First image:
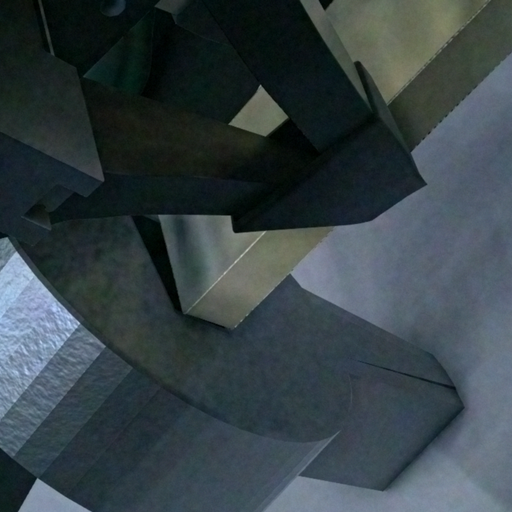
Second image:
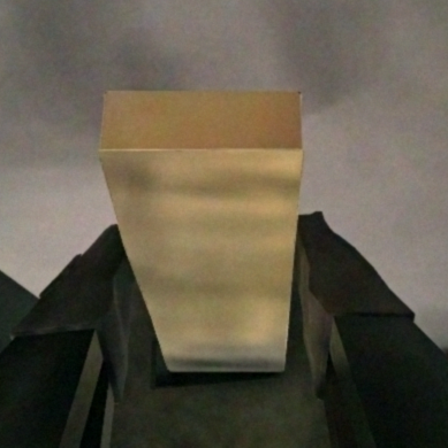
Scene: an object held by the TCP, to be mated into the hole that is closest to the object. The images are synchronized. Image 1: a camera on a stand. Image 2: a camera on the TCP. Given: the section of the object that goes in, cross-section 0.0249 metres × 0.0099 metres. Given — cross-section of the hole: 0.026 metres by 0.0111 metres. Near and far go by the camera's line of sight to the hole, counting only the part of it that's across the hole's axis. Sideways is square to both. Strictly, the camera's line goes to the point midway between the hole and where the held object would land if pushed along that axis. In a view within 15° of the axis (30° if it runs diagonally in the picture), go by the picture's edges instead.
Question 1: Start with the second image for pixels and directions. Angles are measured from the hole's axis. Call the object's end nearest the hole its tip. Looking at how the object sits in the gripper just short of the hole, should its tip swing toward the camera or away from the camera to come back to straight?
Its tip should swing 7° toward the camera.
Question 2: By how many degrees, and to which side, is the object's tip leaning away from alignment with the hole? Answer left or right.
7 degrees, left
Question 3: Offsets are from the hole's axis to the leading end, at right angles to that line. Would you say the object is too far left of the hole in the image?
No
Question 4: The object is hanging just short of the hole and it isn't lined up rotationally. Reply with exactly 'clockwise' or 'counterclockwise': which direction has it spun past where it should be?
clockwise
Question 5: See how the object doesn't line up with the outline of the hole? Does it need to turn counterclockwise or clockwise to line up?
counterclockwise
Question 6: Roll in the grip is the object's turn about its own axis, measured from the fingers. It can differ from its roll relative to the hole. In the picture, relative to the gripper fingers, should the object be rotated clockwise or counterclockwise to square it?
It should be rotated counterclockwise.
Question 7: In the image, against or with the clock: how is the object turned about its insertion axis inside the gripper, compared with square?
with the clock
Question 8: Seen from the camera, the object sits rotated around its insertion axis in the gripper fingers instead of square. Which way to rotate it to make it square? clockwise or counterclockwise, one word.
counterclockwise
